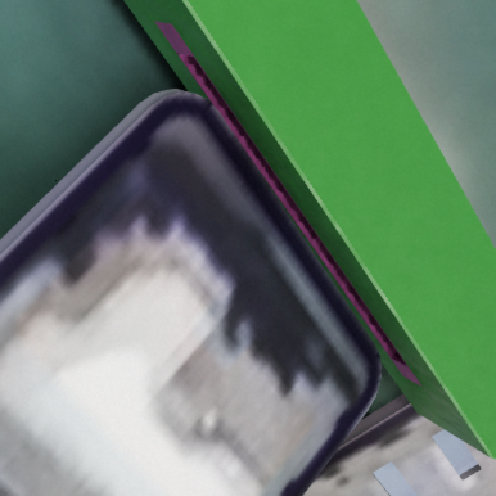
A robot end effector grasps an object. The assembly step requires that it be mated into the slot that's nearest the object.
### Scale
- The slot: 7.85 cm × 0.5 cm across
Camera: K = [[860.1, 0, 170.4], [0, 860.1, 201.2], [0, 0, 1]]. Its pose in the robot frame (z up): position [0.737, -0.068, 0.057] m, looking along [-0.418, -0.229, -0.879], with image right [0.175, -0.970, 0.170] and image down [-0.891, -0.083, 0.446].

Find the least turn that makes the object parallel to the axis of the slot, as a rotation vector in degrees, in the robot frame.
[-5, -5, 1]
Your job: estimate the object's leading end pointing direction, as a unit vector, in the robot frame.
[0.60, -0.65, -0.47]
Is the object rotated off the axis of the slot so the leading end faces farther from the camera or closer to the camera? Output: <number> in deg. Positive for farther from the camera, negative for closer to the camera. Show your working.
If it were straight, the object would be seen about 74° from end-on
It's seen about 68° from end-on
Its rear end leans 74 - 68 = 6° closer to the camera, so its leading end points farther from the camera
Answer: 6
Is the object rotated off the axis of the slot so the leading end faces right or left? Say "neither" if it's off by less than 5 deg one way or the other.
neither
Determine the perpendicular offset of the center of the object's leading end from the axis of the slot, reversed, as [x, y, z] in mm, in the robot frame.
[0.0, 0.3, -0.4]
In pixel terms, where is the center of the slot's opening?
(304, 226)
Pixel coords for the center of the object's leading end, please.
(299, 235)
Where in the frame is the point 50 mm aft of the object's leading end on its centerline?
(107, 457)
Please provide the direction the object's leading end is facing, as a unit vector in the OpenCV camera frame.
[0.65, -0.69, 0.31]
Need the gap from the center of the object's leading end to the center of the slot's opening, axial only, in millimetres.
2.1 mm
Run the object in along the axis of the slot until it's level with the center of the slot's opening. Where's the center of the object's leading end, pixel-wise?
(306, 227)
